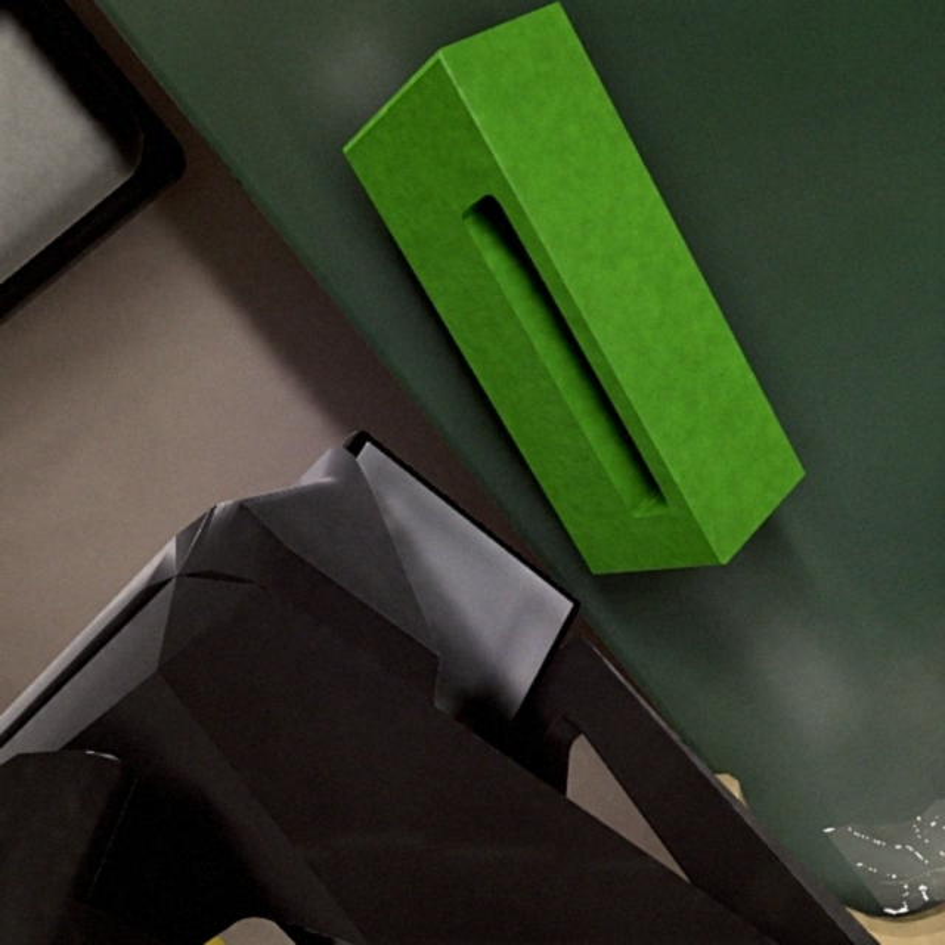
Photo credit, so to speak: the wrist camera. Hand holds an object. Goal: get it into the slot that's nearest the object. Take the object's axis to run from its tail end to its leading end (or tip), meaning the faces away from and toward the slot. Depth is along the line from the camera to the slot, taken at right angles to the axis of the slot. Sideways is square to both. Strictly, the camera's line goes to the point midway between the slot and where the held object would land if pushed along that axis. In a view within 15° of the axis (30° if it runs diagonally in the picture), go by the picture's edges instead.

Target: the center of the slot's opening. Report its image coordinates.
(567, 365)

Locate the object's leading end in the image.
(472, 520)

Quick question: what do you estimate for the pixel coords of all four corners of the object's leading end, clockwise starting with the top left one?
(350, 431), (363, 426), (584, 603), (566, 602)

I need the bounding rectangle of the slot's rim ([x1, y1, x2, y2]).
[458, 190, 673, 518]

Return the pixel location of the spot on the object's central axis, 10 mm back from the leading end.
(443, 569)

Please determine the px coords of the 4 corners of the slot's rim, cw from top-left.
(458, 214), (492, 190), (673, 512), (633, 518)

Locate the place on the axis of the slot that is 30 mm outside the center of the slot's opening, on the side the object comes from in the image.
(428, 471)

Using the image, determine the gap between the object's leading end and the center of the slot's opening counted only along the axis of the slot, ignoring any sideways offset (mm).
11.8

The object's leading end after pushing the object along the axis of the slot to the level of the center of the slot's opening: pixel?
(516, 483)

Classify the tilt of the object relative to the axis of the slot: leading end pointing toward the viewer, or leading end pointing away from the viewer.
toward

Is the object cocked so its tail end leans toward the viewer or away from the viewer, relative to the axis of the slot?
away

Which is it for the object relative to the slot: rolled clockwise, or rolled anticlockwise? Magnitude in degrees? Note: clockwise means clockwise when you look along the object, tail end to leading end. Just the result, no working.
1.2° anticlockwise

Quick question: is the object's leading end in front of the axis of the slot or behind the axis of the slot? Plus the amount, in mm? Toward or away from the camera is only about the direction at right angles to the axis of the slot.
30.3 mm behind

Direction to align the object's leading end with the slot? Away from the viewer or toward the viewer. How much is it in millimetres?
30.3 mm toward

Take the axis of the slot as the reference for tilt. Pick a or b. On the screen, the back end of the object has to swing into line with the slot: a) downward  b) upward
b

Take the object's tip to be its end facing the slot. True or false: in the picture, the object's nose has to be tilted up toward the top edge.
False
